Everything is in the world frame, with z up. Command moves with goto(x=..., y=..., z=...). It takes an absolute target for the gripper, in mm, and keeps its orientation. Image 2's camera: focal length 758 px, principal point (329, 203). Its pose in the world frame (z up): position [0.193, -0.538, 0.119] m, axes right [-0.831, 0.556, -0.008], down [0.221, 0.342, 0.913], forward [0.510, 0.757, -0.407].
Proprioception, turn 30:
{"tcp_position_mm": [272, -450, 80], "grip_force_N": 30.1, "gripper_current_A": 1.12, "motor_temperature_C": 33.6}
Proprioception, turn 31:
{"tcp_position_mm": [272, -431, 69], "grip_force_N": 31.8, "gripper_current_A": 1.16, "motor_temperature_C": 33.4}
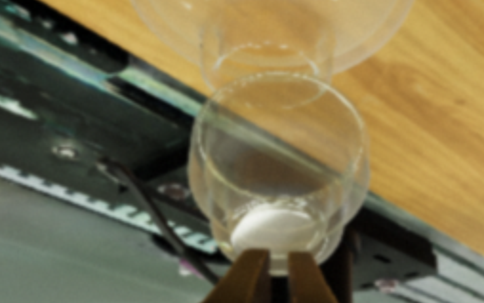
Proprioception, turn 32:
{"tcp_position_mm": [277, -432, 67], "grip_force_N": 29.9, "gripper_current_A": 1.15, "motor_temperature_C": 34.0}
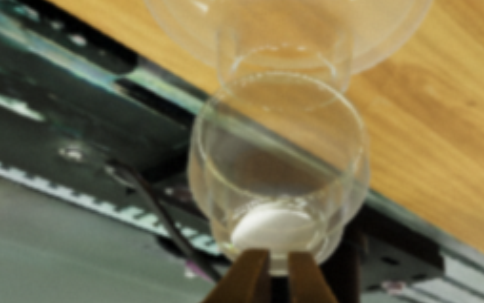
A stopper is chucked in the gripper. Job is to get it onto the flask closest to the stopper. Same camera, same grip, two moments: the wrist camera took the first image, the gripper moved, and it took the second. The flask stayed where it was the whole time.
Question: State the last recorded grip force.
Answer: 29.9 N
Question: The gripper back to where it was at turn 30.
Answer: goto(x=272, y=-450, z=80)
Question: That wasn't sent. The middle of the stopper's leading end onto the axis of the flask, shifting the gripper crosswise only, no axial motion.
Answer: goto(x=276, y=-433, z=67)
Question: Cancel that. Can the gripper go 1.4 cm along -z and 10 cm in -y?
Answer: goto(x=277, y=-532, z=53)
